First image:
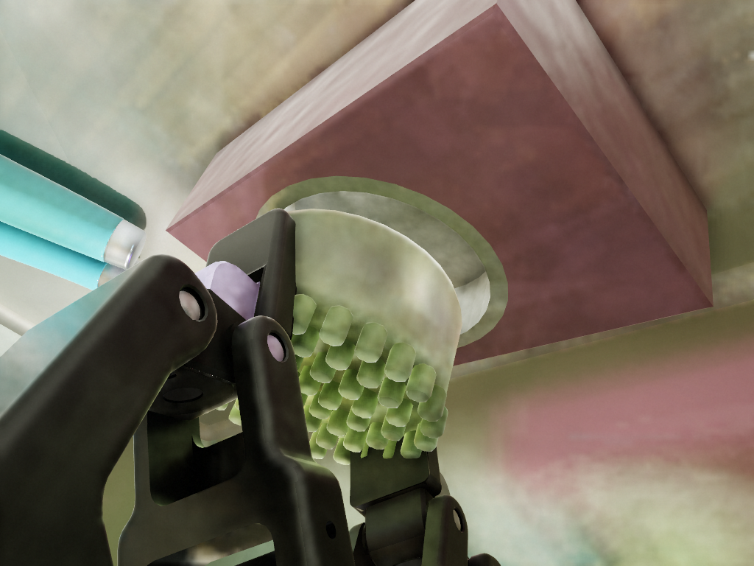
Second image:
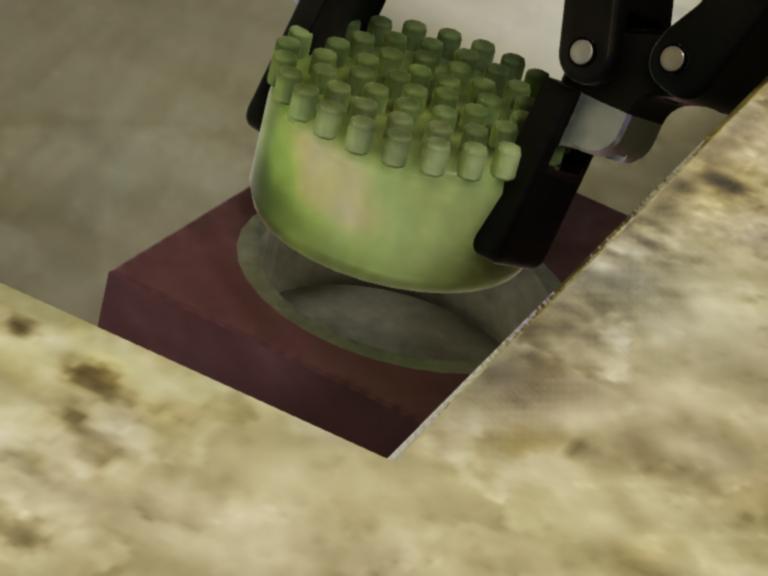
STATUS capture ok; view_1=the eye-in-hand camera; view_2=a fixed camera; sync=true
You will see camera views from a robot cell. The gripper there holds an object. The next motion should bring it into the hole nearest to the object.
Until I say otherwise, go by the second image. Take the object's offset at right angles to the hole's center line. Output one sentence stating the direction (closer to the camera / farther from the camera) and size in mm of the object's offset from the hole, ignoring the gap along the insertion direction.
The object is 2.3 mm farther from the camera.
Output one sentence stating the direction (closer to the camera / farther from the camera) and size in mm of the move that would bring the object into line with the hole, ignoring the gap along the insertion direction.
Move it 2.3 mm closer to the camera.
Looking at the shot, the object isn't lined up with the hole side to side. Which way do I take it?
Right
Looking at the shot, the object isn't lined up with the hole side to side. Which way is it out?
Left
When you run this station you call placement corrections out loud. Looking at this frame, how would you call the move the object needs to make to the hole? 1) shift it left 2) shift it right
2
